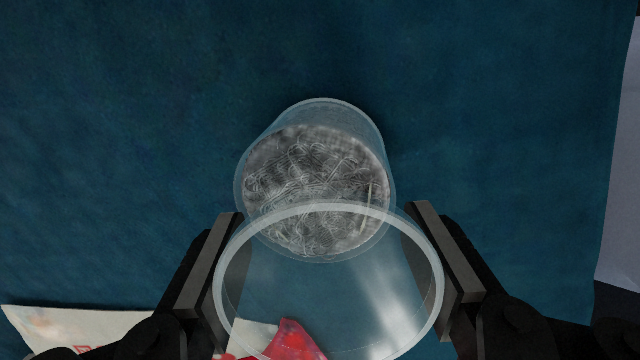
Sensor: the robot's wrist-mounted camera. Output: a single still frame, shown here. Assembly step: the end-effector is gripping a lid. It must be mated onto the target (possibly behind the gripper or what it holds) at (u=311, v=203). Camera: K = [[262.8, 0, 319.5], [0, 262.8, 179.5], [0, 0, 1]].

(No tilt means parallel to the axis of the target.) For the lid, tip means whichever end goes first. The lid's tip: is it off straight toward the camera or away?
Away, by 6°.

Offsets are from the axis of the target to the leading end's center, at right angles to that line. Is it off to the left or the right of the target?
right

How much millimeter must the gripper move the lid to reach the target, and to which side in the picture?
9.3 mm to the left

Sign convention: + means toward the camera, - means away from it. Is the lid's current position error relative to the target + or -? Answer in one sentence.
The error is -.

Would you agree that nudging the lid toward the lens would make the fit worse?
No

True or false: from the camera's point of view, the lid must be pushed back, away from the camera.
False

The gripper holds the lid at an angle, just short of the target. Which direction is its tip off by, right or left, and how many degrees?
Left, 6 degrees

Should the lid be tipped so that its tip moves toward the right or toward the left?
Its tip should move toward the right.
